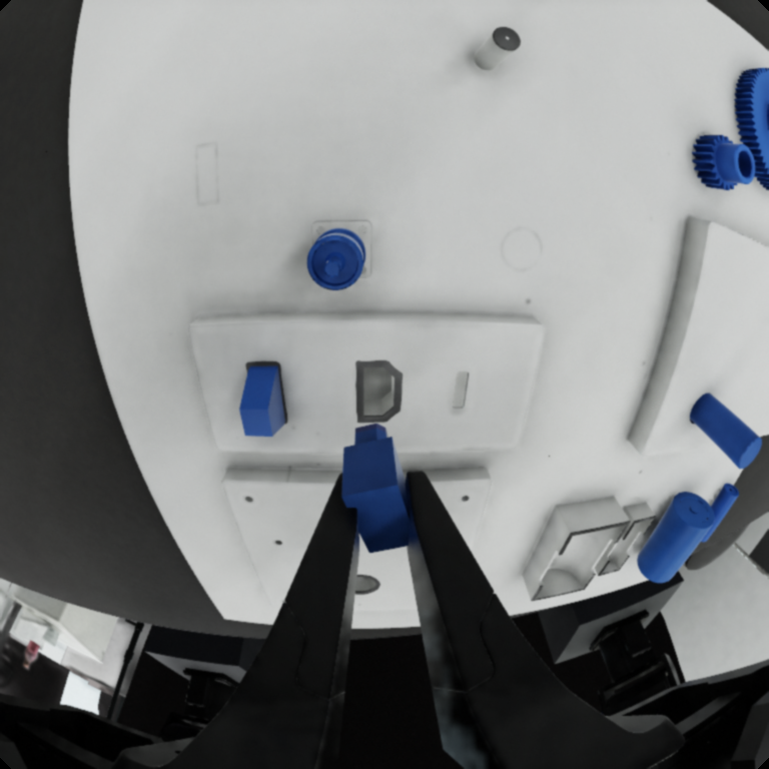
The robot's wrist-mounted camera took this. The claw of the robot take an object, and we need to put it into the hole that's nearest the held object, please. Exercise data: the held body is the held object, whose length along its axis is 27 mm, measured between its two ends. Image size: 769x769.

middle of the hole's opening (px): (378, 393)
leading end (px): (377, 448)
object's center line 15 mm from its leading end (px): (379, 486)
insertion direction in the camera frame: [-0.04, -0.48, 0.88]
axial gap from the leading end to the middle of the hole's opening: 2.4 cm
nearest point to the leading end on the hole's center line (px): (381, 437)
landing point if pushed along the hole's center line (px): (375, 402)

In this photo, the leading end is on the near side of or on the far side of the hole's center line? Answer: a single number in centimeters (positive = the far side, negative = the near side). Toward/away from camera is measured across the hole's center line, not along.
0.4

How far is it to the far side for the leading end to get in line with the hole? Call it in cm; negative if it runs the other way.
-0.4

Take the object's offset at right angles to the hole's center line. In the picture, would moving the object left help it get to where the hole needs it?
No

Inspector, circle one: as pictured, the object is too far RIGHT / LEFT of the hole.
Left
